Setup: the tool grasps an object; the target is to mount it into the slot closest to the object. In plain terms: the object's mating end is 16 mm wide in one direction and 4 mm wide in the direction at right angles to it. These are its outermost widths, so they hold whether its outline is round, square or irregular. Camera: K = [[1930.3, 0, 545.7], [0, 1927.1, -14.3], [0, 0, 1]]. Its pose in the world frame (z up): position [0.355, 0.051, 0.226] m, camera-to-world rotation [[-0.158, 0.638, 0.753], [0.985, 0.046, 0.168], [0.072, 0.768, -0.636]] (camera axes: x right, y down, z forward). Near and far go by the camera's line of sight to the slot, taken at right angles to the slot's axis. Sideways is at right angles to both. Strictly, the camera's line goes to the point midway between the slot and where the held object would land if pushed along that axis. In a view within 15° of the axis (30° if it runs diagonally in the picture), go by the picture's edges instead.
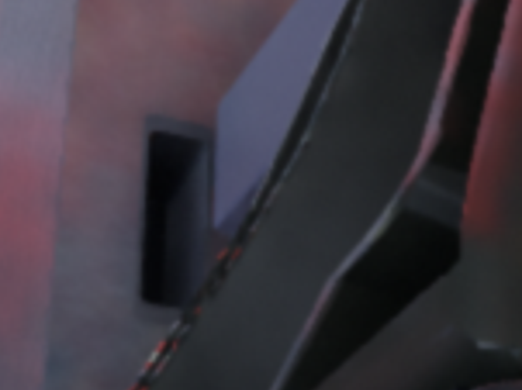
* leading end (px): [232, 175]
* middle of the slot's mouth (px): [175, 218]
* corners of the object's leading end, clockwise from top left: [215, 104], [255, 120], [251, 250], [208, 235]
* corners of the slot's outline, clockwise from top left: [149, 128], [208, 141], [202, 313], [139, 301]
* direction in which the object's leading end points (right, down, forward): [-0.56, 0.65, 0.51]
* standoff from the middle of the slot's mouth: 5 mm
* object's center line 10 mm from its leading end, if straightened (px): [277, 112]
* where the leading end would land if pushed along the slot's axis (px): [212, 203]
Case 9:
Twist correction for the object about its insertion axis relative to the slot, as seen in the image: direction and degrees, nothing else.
counterclockwise 4.3°
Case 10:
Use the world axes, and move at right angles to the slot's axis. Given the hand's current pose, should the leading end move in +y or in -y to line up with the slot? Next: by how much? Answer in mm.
-y, 3 mm
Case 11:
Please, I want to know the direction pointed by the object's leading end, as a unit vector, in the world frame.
[0.89, -0.44, 0.14]
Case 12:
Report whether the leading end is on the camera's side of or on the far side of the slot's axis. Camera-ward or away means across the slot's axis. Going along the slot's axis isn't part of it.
far side
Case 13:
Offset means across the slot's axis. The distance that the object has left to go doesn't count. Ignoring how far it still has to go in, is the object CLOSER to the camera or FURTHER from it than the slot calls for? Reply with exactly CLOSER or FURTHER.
FURTHER
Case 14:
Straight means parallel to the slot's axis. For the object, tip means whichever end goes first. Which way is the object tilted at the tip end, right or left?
Left
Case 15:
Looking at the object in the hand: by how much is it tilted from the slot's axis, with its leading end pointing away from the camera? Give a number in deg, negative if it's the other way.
-10.1
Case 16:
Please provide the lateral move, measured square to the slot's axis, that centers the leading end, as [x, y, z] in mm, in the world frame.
[-1.1, -3.1, 2.3]
